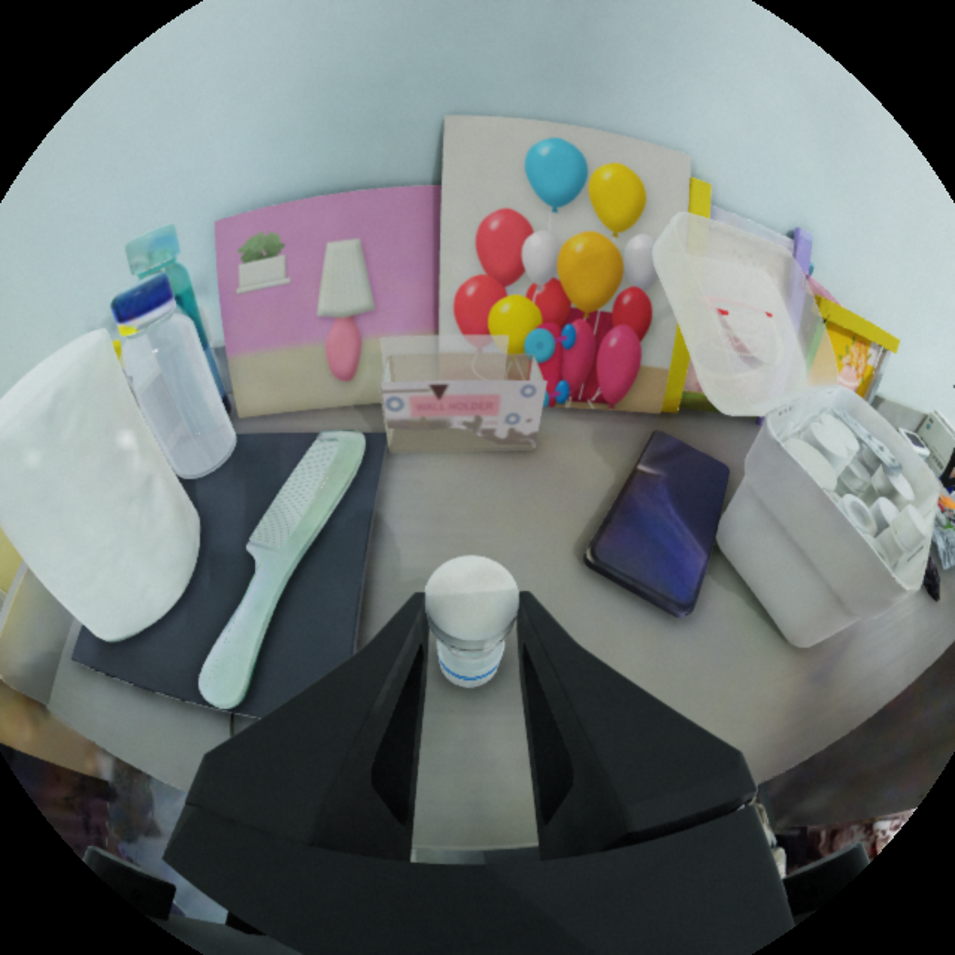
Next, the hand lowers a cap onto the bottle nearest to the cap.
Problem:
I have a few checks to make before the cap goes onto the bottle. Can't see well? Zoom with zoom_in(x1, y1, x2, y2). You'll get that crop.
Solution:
zoom_in(390, 550, 570, 730)
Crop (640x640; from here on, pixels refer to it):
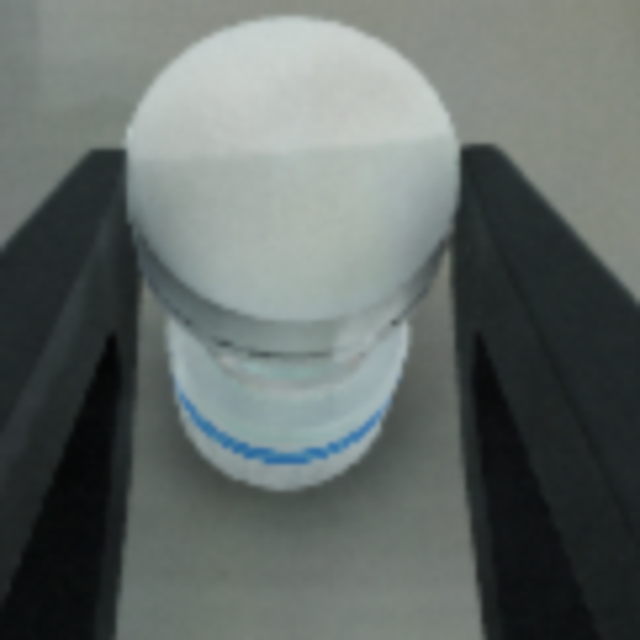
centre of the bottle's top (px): x=290, y=303
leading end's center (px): x=289, y=216
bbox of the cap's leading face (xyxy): [130, 75, 446, 368]
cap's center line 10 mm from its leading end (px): x=292, y=171
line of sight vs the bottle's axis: 19°
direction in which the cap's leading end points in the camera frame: [-0.04, 0.66, 0.75]
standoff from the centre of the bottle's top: 39 mm
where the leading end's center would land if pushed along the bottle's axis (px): x=281, y=349
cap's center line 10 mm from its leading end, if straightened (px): x=292, y=167
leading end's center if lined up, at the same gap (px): x=301, y=157
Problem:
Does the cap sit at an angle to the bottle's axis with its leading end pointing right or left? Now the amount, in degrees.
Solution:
0°
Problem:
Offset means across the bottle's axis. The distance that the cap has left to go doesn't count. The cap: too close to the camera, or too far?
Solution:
Too close
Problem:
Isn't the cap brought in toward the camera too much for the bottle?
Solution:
Yes
